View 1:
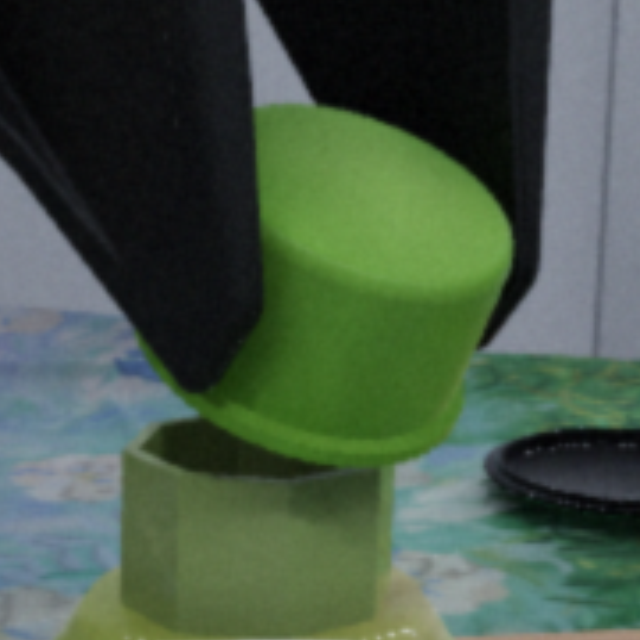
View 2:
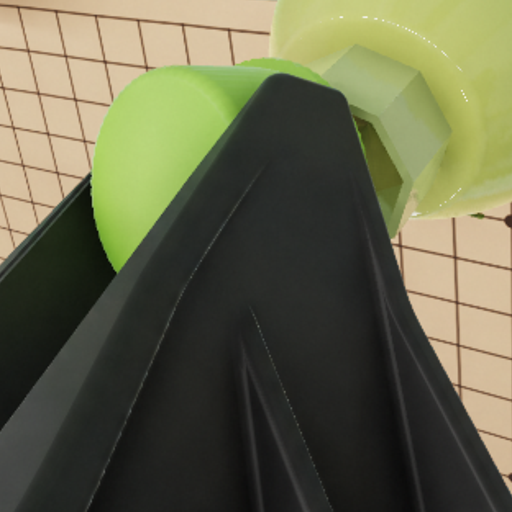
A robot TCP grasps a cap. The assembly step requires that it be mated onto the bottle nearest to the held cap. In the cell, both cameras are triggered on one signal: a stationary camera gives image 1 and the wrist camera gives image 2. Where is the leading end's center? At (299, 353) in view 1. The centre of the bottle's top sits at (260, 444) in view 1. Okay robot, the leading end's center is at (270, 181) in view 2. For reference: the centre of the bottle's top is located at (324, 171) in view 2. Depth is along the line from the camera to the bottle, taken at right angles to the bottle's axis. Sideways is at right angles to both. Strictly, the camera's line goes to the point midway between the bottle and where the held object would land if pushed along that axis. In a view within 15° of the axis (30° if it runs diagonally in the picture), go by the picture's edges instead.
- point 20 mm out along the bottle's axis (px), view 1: (266, 242)
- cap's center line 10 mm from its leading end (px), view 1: (332, 269)
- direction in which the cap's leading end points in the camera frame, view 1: [-0.37, 0.79, 0.49]
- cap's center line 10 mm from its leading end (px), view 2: (217, 186)
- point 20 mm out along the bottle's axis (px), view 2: (255, 247)
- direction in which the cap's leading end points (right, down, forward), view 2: [0.70, 0.00, 0.71]
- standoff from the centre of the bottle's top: 10 mm
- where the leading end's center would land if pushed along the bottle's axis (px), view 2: (303, 147)
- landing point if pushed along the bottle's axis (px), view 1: (296, 453)
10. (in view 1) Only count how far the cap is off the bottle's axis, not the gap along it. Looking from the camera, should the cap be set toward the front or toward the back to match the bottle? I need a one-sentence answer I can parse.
It should be set toward the back.
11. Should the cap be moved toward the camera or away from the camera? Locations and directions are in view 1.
away from the camera
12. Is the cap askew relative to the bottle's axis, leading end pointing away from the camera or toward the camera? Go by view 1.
away
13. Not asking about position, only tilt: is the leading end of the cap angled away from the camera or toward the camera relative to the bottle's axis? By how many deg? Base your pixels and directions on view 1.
away, 21.5 deg
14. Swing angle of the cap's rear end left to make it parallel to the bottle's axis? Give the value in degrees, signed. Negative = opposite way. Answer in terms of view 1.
16.6
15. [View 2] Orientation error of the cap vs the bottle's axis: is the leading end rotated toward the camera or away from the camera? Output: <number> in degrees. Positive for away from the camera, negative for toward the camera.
8.8
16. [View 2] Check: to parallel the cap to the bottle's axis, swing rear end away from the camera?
yes
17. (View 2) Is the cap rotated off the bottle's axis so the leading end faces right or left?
right
